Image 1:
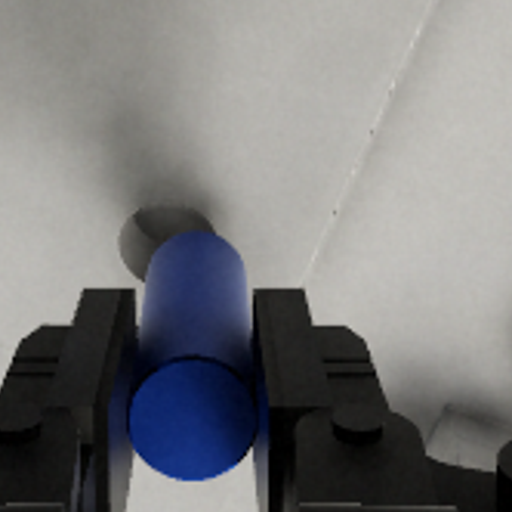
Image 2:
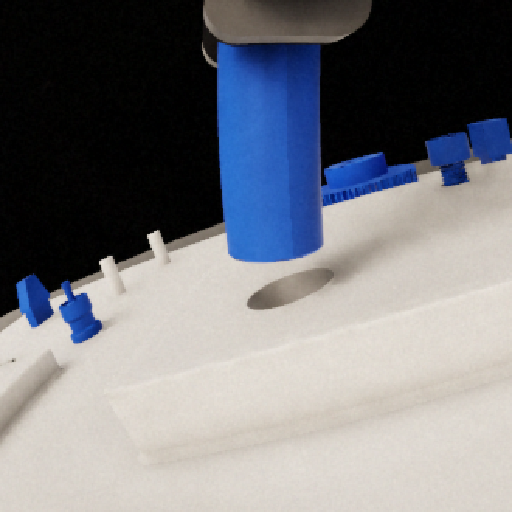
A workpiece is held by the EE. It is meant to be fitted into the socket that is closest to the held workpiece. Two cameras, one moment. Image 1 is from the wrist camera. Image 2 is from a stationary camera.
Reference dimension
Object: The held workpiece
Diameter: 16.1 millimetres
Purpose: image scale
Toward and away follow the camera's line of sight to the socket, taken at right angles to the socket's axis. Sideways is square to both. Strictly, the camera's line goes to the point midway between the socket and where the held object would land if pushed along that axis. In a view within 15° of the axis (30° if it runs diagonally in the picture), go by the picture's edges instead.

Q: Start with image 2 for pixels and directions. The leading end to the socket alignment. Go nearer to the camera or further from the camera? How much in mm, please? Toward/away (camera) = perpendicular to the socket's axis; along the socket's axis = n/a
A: 5.6 mm further

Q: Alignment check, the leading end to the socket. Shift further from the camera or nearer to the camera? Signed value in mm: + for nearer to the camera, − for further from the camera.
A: -5.6

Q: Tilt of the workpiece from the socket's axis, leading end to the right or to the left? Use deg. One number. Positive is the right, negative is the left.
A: -13.5
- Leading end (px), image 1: [196, 278]
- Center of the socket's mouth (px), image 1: [168, 246]
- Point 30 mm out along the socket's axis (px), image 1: [145, 356]
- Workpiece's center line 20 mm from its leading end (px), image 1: [195, 326]
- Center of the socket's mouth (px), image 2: [289, 287]
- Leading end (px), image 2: [276, 249]
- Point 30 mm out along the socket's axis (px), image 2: [238, 125]
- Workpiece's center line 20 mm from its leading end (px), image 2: [269, 125]
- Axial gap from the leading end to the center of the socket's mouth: 8.5 mm
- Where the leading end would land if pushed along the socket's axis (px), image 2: [292, 295]
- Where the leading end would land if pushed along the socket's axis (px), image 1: [201, 250]

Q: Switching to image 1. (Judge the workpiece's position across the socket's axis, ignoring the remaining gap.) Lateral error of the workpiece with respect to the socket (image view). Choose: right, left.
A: Right

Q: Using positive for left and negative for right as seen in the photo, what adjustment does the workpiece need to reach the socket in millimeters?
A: +5.5 mm
